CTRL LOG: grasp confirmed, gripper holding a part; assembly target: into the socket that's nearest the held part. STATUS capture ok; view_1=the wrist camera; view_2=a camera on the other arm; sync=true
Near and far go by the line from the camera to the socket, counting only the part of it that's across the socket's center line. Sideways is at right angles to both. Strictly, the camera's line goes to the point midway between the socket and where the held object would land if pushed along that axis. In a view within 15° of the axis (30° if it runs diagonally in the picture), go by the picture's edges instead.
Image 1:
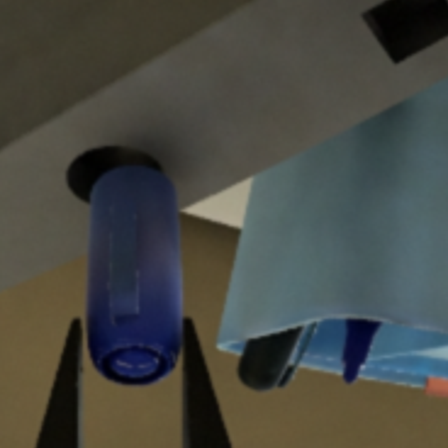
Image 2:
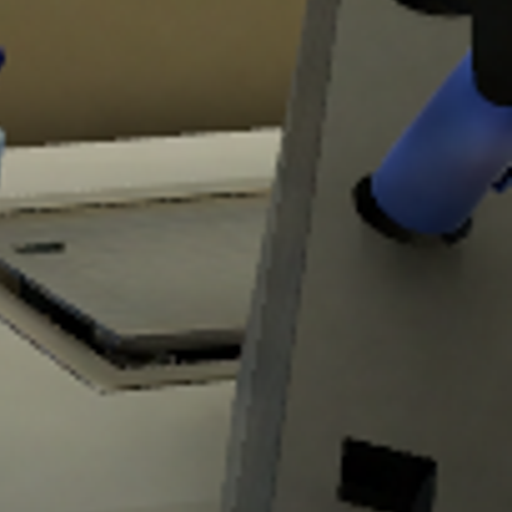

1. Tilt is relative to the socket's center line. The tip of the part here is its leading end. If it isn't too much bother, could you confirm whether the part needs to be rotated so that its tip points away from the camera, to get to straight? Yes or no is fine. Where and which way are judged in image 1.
No

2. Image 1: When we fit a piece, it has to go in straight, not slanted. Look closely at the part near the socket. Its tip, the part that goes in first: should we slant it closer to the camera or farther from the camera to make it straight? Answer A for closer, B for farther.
A

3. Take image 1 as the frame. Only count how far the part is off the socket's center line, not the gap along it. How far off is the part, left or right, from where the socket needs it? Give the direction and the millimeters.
4.0 mm right

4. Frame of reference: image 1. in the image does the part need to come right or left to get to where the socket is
left

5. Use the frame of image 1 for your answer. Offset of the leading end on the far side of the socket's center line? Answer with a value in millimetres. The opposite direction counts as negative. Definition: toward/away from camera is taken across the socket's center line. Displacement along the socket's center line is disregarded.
-2.2

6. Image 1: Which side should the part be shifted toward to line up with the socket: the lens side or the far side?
the far side
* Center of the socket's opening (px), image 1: [115, 179]
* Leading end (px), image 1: [134, 196]
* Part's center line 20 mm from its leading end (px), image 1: [134, 265]
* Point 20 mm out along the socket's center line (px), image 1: [113, 254]
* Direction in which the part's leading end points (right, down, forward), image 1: [-0.03, -0.52, 0.86]
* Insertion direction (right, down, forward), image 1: [-0.02, -0.65, 0.76]
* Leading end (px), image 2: [418, 197]
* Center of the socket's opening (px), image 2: [412, 207]
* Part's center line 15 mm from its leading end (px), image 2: [458, 147]
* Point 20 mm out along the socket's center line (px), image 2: [451, 129]
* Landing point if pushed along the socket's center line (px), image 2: [406, 222]
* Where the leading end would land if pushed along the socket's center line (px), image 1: [134, 173]

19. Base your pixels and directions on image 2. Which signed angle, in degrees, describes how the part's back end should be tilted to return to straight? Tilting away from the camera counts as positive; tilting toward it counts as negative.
+5°

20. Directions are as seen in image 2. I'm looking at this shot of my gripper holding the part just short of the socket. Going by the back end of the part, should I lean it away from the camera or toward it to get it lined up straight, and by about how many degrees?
Away from the camera, 5°

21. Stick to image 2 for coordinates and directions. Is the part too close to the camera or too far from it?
Too close

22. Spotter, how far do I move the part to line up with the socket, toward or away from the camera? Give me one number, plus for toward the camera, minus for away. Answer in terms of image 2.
-4.6 mm

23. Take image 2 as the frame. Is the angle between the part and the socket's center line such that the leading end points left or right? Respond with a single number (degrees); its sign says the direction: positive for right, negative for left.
-9

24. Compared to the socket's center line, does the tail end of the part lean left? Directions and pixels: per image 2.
No
